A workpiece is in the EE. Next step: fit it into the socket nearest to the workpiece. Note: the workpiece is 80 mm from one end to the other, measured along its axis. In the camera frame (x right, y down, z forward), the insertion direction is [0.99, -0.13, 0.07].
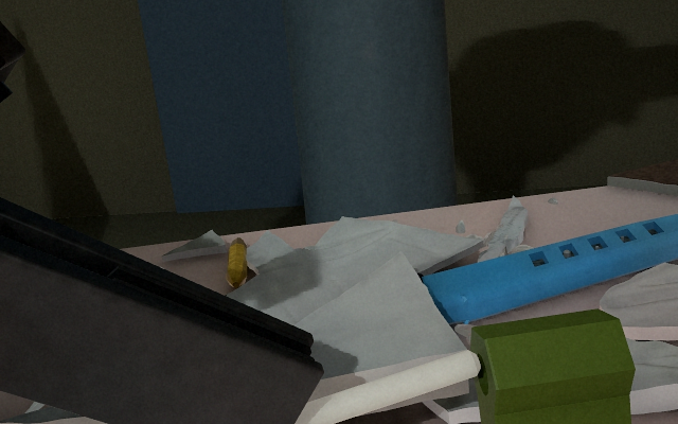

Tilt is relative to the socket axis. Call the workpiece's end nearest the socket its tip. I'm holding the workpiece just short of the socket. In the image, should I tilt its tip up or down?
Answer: Down
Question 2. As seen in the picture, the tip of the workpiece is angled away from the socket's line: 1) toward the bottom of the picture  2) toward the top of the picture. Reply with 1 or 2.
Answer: 2
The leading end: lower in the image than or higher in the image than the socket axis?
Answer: higher
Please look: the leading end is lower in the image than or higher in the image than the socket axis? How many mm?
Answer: higher, 3.5 mm
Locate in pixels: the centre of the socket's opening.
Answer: [482, 374]
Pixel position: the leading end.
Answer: [477, 361]
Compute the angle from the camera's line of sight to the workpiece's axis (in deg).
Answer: 78°
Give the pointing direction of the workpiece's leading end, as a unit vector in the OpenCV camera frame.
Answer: [0.95, -0.29, 0.09]
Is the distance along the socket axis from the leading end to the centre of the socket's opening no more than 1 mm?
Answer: yes
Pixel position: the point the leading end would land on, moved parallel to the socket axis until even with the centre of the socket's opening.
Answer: [479, 360]
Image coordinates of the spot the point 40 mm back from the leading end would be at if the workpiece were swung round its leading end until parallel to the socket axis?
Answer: [323, 384]
